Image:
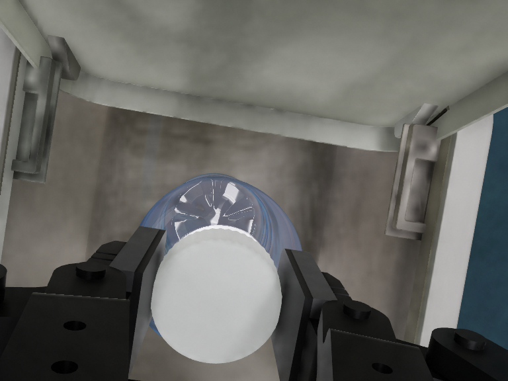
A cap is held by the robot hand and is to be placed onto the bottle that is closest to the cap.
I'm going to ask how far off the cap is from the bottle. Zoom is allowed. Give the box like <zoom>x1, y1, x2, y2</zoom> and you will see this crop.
<zoom>90, 131, 340, 381</zoom>
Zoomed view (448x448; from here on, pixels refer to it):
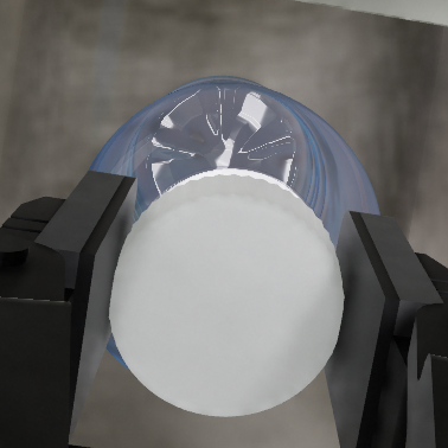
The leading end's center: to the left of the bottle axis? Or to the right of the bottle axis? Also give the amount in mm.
Left, 0.2 mm
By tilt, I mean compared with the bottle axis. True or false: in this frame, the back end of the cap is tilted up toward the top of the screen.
False
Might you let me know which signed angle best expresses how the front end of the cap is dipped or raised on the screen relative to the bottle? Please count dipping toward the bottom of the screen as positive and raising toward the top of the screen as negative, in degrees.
-7.2°
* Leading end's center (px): (228, 281)
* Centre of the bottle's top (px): (229, 267)
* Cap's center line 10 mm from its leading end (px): (227, 308)
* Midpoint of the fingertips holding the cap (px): (230, 275)
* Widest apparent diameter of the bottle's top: 206 px
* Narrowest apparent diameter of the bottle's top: 199 px
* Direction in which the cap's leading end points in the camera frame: [-0.05, -0.18, 0.98]
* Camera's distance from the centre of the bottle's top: 14.2 cm
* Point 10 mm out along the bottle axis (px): (230, 283)
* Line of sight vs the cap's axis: 20.9°
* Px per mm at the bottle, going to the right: 6.6
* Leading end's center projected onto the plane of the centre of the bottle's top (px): (227, 268)
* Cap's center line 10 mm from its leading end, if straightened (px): (230, 299)
